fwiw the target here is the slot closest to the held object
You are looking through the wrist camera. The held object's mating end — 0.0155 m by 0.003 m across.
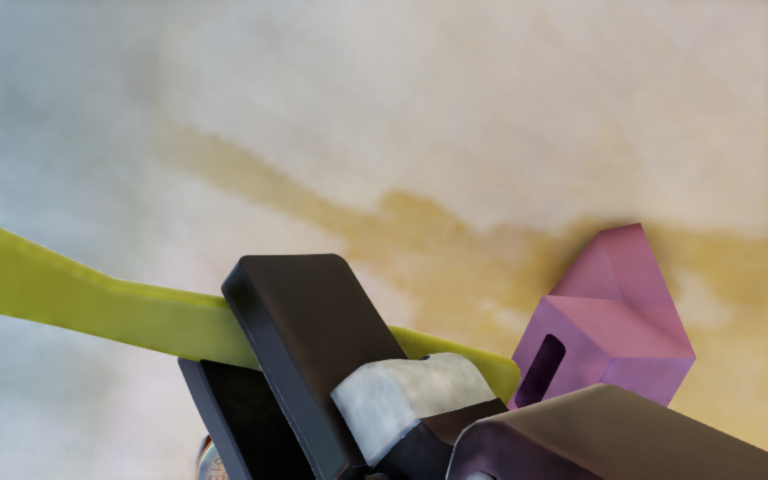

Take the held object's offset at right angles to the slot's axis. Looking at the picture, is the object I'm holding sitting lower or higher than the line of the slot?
lower
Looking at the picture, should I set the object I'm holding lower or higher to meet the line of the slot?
higher
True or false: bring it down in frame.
False
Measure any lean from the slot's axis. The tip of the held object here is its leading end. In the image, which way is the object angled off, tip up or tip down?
Tip down
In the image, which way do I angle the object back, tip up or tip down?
Tip up
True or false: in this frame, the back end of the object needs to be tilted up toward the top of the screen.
False
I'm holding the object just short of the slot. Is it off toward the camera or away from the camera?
It's off toward the camera.
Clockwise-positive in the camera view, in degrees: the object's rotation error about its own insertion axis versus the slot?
-2°
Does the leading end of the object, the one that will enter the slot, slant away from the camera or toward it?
toward
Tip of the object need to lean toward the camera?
No
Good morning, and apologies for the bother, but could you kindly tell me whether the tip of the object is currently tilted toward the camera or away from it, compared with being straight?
Toward
